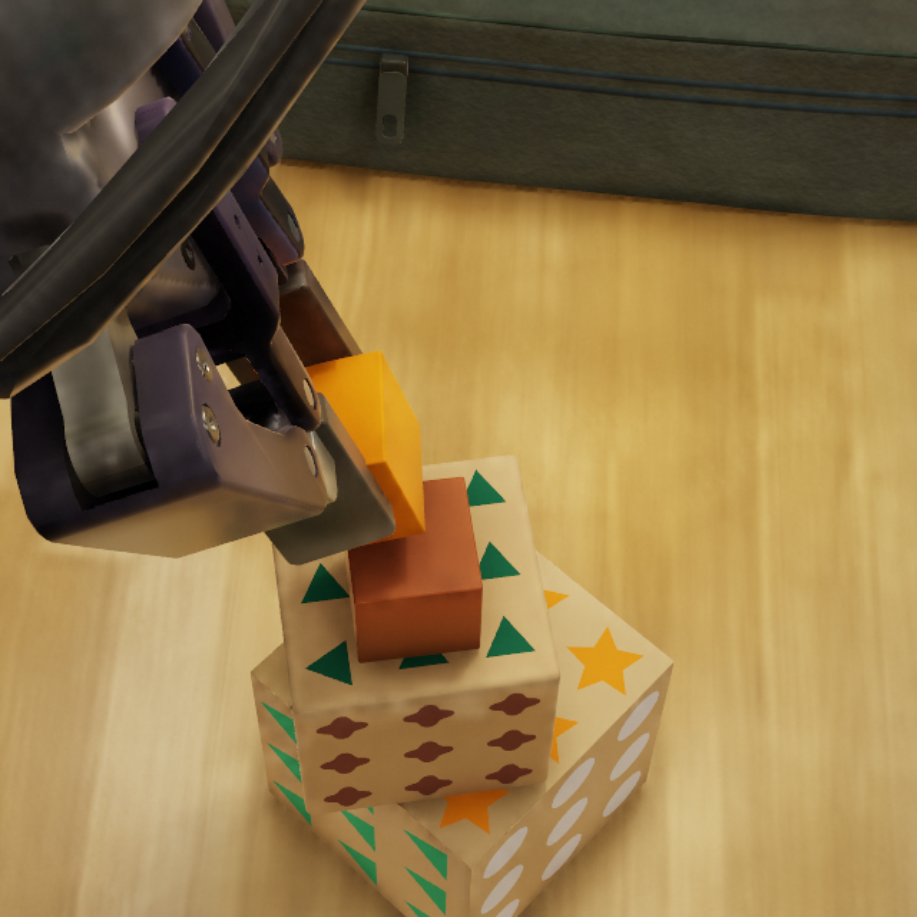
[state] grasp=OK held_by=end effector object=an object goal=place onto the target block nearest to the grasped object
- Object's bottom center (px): [360, 491]
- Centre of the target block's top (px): [410, 538]
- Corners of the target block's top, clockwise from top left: [338, 488], [464, 474], [484, 589], [353, 604]
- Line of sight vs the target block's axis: 30°
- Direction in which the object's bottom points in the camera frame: [0.27, 0.54, 0.80]
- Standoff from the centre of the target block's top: 5 mm
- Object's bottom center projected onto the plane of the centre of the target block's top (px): [360, 504]

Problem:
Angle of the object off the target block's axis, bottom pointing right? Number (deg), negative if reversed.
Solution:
+17

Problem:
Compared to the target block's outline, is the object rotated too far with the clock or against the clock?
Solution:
with

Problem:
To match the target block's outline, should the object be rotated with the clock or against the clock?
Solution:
against

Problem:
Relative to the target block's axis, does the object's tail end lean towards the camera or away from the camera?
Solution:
Away

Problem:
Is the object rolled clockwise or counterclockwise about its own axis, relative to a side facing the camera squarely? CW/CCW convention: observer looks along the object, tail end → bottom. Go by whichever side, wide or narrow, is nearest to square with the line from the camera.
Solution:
Clockwise

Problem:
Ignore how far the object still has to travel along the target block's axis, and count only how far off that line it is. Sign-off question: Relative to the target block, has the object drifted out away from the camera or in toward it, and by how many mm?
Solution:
Out away from the camera, 8 mm

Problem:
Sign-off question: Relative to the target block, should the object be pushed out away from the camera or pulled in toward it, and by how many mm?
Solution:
In toward the camera, 8 mm
